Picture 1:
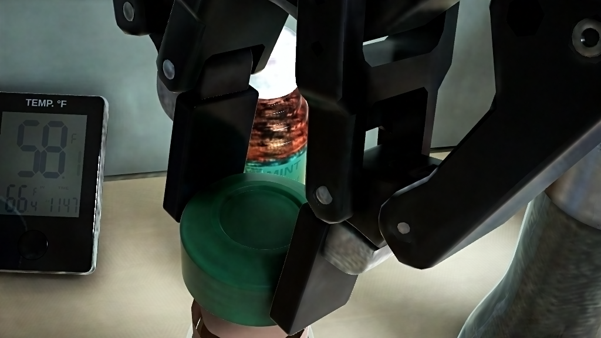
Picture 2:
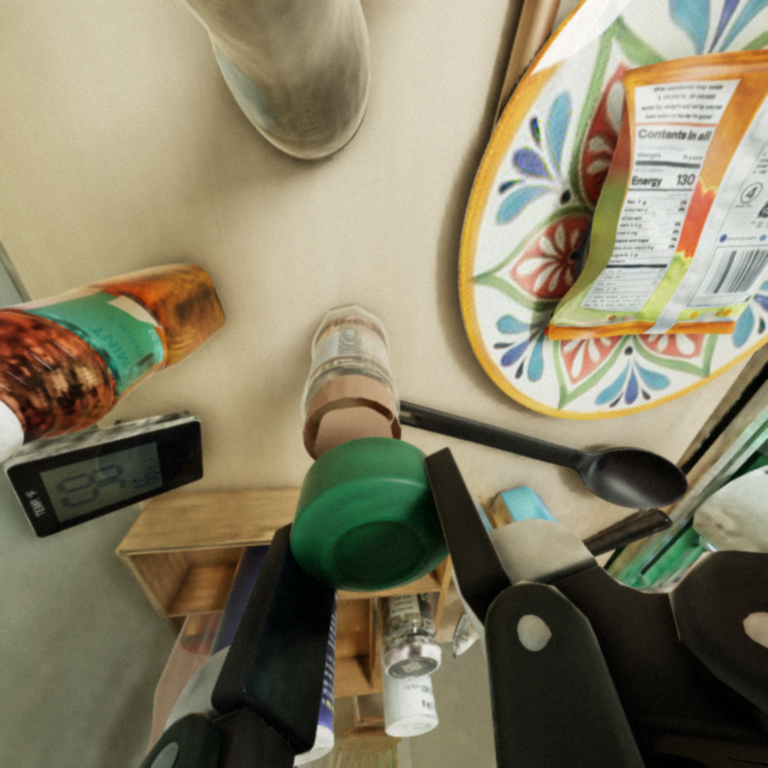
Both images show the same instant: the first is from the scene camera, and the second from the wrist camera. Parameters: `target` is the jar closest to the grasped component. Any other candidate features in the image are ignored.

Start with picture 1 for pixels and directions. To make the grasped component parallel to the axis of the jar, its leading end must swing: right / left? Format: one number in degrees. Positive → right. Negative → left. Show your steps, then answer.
Leading end at [256, 265]
10 mm back along its center line: [259, 240]
If it were straight, that would be at [257, 240]
The difference has a component of 2.4 px right
At about 3.83 px/mm, that's 2.4 / 3.83 = 0.6 mm
Its back end leans asin(0.6 / 10) = 3° that way, so its leading end points left
=> 3

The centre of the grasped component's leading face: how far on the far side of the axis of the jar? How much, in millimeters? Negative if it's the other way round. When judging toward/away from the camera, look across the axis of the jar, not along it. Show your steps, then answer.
Picture 1: leading end at [256, 265], jar at [251, 306]
Picture 2: leading end at [372, 492], jar at [354, 440]
Let g be the gap along the axis, d the offset away from picture 1's camera, and s the offset to the right in picture 1
s ≈ 1.4 mm
In picture 1 it looks 10.7 mm out along the axis: 0.61 g + 0.8 d = 10.7
In picture 2 it looks 4.9 mm across the axis (right is positive): -0.99 d + 0.17 s = 4.9
Solving: g = 23.7 mm, d = -4.7 mm
=> -4.7

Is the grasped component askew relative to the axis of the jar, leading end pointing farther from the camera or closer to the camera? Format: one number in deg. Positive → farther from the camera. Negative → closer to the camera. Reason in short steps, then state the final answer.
If it were straight, the grasped component would be seen about 40° from end-on
It's seen about 41° from end-on
Its back end leans 41 - 40 = 1° farther from the camera, so its leading end points closer to the camera
=> -1
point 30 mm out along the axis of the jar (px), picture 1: [252, 237]
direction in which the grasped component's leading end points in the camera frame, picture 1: [-0.12, 0.75, 0.65]
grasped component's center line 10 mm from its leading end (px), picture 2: [374, 521]
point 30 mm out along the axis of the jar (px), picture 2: [355, 512]
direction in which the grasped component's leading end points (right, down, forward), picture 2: [-0.11, -0.44, 0.89]
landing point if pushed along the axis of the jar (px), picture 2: [367, 439]
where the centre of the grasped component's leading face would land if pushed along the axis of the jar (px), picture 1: [255, 319]
